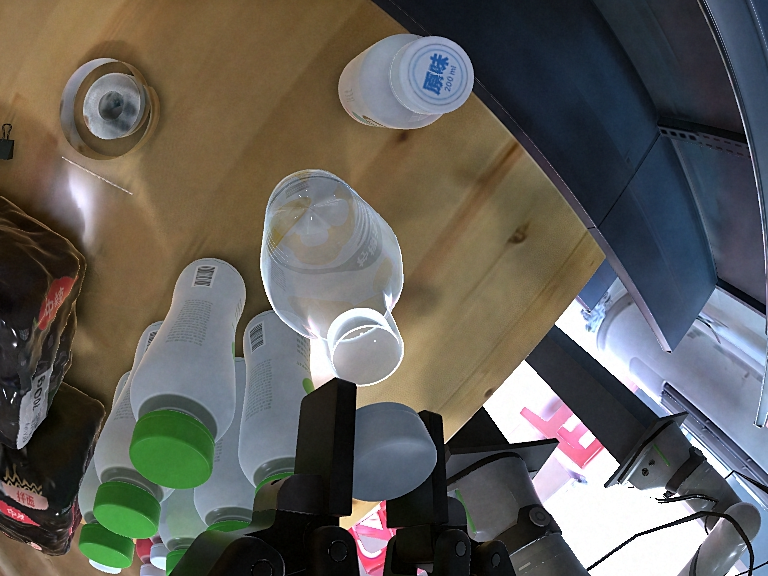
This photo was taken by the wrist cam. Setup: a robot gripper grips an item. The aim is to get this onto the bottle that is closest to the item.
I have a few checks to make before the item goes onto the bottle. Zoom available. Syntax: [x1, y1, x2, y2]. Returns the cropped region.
[230, 250, 500, 520]
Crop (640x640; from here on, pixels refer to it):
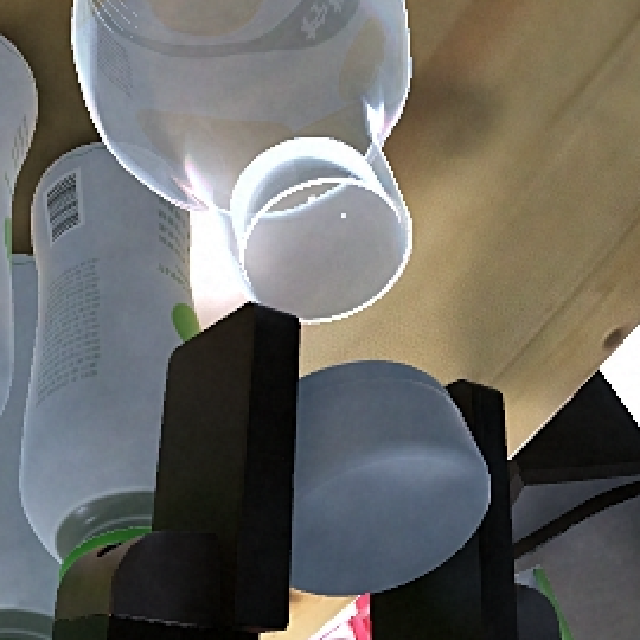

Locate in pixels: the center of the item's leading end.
[345, 445]

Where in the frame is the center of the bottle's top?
[324, 251]

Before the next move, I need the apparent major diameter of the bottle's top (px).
185 px

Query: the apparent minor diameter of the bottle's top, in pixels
145 px

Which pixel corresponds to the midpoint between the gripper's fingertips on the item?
[343, 375]

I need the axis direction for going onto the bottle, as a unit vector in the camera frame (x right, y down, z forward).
[-0.27, -0.43, 0.86]

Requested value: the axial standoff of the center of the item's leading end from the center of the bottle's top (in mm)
17 mm

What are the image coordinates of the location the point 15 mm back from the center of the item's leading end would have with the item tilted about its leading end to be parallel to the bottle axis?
[377, 534]

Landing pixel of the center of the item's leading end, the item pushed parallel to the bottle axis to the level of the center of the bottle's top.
[315, 360]

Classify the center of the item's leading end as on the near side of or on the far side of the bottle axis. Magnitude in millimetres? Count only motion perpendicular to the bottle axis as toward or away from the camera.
far side, 18 mm

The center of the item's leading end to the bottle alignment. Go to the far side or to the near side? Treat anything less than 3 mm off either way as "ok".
near side

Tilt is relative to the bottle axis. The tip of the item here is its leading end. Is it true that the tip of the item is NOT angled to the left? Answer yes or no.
no

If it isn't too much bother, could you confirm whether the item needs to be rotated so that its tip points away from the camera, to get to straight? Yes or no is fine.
No

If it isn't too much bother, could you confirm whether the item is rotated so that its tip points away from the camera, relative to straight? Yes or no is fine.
Yes

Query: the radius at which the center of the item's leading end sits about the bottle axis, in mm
19 mm
